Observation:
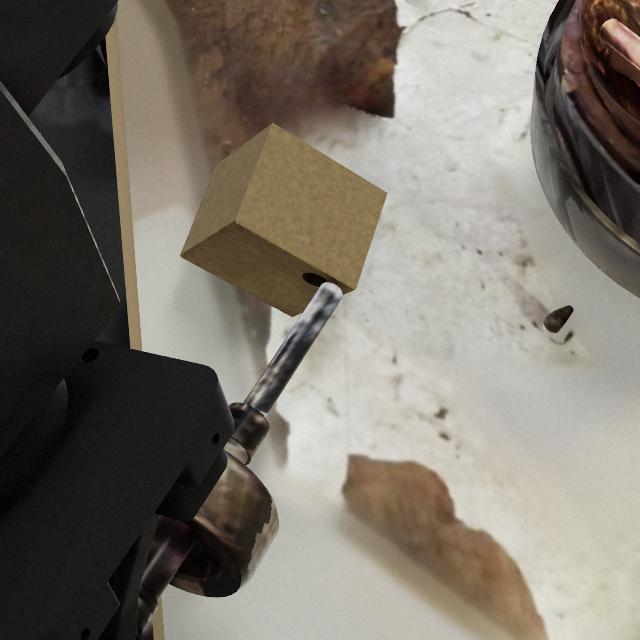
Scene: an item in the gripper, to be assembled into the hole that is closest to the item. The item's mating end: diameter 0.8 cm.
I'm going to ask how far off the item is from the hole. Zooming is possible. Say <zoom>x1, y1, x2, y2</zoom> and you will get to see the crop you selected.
<zoom>280, 250, 420, 390</zoom>
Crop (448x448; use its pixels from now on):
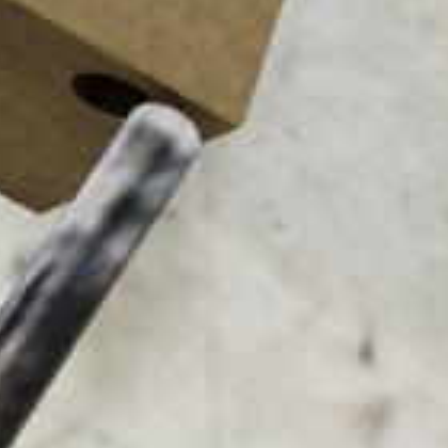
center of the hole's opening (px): (112, 95)
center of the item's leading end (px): (169, 127)
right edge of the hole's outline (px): (154, 110)
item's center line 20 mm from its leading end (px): (80, 263)
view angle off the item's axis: 51 degrees
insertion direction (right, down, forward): [0.30, -0.87, 0.39]
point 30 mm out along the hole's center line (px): (21, 360)
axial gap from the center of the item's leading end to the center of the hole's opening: 2.1 mm
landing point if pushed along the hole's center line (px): (175, 109)
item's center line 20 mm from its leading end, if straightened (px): (109, 304)
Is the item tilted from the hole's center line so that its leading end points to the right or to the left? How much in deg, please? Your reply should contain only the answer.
right, 11 degrees
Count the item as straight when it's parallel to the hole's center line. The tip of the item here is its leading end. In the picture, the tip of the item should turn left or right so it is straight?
left
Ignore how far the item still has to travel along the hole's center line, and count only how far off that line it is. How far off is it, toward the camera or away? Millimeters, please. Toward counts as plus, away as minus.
+1.7 mm
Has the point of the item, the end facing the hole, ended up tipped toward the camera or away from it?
Away from it
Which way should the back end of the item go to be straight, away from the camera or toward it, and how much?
Away from the camera, 15 degrees.
